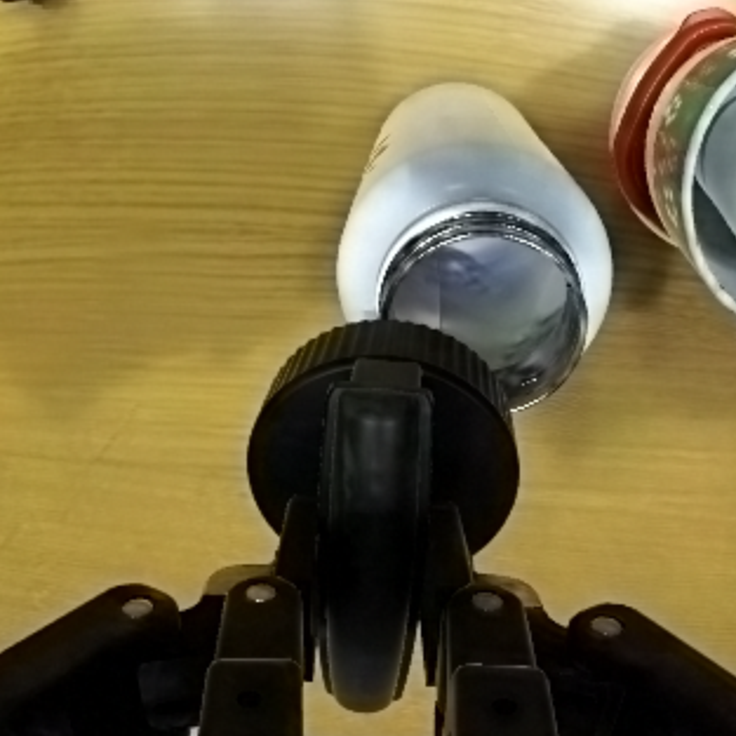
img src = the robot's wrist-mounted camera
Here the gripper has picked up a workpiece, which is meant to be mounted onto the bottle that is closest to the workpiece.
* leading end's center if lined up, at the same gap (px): (489, 364)
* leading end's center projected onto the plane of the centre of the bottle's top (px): (391, 395)
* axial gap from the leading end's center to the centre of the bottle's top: 20.1 mm
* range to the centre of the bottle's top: 20.3 cm
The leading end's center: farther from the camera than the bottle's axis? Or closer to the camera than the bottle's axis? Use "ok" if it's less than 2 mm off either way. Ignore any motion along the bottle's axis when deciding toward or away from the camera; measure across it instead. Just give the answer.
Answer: farther
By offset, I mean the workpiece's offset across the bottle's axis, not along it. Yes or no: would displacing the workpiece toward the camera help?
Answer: Yes
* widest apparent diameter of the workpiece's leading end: 248 px
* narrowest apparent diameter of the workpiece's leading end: 210 px
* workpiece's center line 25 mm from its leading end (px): (380, 488)
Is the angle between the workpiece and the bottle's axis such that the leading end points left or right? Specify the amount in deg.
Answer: 0°
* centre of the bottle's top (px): (485, 330)
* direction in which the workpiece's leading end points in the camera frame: [0.07, -0.56, 0.83]
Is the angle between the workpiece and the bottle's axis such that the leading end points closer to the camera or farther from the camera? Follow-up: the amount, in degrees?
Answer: 1° farther
